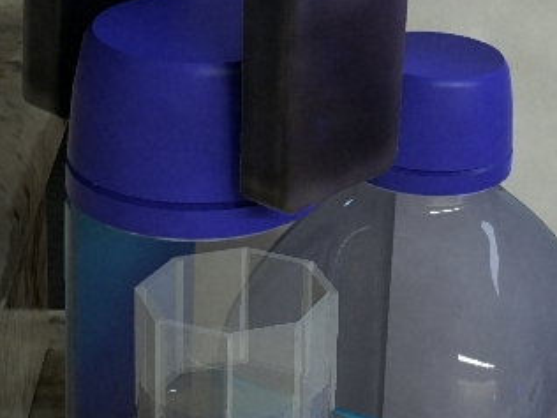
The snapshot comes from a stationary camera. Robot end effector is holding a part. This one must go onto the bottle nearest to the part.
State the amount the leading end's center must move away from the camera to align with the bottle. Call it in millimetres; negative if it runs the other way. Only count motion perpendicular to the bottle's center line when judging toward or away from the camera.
5.7

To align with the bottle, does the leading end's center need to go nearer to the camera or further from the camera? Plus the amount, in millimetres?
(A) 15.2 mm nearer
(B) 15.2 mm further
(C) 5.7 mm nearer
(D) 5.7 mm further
D

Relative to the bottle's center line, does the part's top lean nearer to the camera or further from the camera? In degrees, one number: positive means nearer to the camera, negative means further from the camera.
1
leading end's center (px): (198, 189)
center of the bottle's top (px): (237, 290)
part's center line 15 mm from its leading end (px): (199, 76)
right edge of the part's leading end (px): (327, 189)
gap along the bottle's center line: 16.8 mm
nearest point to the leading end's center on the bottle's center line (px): (239, 171)
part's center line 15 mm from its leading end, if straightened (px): (199, 75)
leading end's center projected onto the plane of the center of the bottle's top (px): (197, 311)
